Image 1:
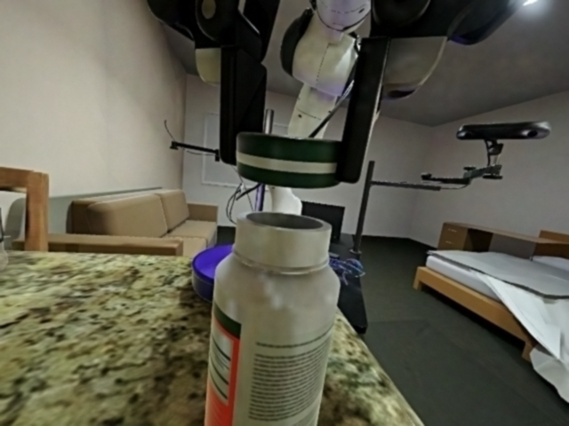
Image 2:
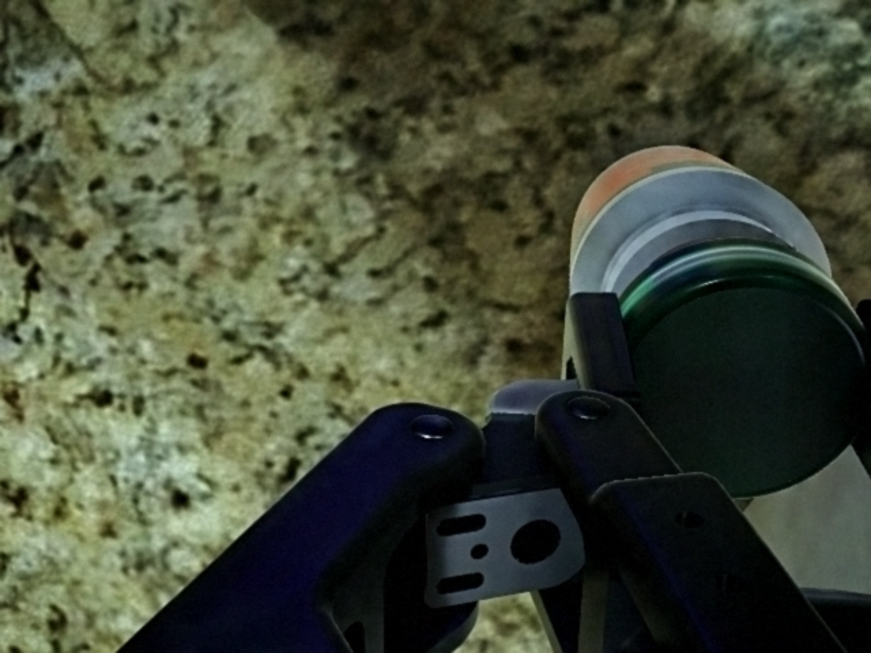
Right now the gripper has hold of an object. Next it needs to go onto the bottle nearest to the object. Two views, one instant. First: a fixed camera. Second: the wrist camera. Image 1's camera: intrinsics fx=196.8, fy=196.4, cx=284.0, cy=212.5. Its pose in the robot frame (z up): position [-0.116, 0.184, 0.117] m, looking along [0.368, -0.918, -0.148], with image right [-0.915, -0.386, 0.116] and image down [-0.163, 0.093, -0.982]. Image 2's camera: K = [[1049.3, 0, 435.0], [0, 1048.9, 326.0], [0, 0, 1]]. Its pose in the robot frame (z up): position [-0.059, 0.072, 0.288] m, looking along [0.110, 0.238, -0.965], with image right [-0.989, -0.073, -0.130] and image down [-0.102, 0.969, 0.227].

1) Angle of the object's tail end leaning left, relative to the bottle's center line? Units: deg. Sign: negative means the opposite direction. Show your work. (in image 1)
Leading end at (288, 174)
10 mm back along its center line: (291, 148)
If it were straight, that would be at (292, 148)
The difference has a component of 0.5 px left
At about 2.66 px/mm, that's 0.5 / 2.66 = 0.2 mm
Its tail end leans asin(0.2 / 10) = 1° that way, so its leading end points right
Answer: +1
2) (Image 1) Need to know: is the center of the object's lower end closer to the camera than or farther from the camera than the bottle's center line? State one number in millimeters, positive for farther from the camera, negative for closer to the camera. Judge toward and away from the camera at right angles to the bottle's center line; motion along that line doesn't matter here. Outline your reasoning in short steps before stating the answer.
Image 1: leading end at (288, 174), bottle at (284, 219)
Image 2: leading end at (724, 351), bottle at (712, 324)
Let g be the gap along the axis, d the offset away from image 1's camera, and s the offset to the right in image 1
s ≈ -0.4 mm
In image 1 it looks 17.5 mm out along the axis: 0.98 g + 0.18 d = 17.5
In image 2 it looks 4.6 mm out along the axis: 0.26 g - 0.94 d + 0.22 s = 4.6
Solving: g = 17.9 mm, d = 0.0 mm
Answer: 0.0
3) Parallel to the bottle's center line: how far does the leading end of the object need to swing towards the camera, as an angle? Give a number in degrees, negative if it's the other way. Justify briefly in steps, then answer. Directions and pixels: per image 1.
If it were straight, the object would be seen about 93° from end-on
It's seen about 79° from end-on
Its tail end leans 93 - 79 = 14° closer to the camera, so its leading end points farther from the camera
Answer: +14
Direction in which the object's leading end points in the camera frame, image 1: [-0.09, 0.92, 0.38]
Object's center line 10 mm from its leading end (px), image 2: (735, 382)
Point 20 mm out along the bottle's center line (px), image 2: (728, 353)
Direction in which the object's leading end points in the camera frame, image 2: [0.07, -0.45, 0.89]
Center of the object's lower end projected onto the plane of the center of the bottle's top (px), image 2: (710, 326)
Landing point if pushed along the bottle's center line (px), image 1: (283, 219)
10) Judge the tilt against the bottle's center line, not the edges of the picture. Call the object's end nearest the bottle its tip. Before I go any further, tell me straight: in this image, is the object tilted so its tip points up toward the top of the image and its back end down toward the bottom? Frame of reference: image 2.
Yes
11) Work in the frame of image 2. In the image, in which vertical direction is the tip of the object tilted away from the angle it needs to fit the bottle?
Up
